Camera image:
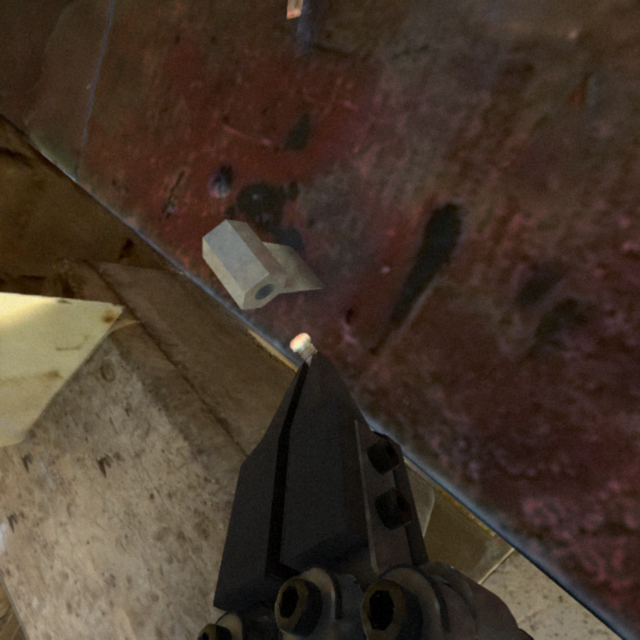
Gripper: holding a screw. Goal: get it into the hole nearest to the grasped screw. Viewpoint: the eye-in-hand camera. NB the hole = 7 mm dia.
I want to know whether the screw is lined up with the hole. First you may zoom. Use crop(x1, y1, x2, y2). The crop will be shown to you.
crop(230, 260, 340, 370)
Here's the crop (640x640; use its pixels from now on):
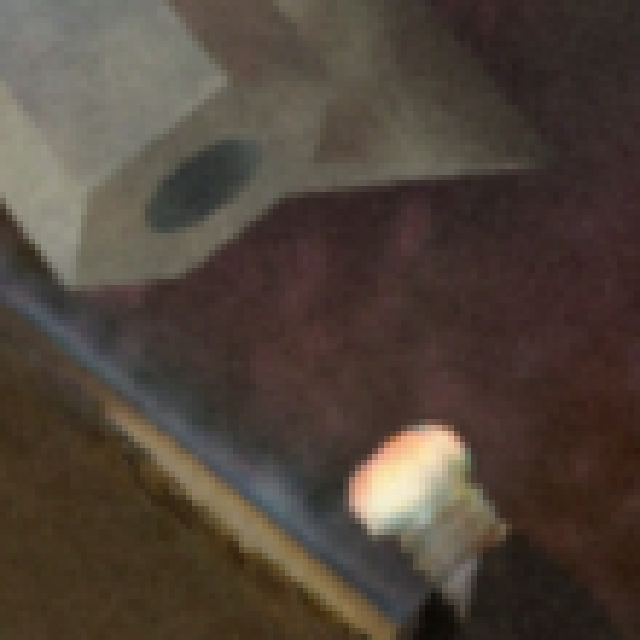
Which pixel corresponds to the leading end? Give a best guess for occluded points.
(386, 450)
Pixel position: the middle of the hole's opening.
(203, 185)
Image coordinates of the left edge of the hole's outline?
(148, 227)
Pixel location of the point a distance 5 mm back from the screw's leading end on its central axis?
(447, 527)
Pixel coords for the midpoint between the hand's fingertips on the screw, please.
(484, 549)
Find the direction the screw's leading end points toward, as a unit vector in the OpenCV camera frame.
[-0.62, -0.77, 0.17]
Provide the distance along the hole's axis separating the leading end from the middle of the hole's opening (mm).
16.5 mm
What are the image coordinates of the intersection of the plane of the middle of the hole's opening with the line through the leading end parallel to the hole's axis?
(204, 213)
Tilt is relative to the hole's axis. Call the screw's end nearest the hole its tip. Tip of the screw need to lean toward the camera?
No
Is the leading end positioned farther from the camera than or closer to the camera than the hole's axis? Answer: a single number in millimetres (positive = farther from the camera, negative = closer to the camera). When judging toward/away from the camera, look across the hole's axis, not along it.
2.8
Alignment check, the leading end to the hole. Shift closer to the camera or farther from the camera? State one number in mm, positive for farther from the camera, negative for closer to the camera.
-2.8
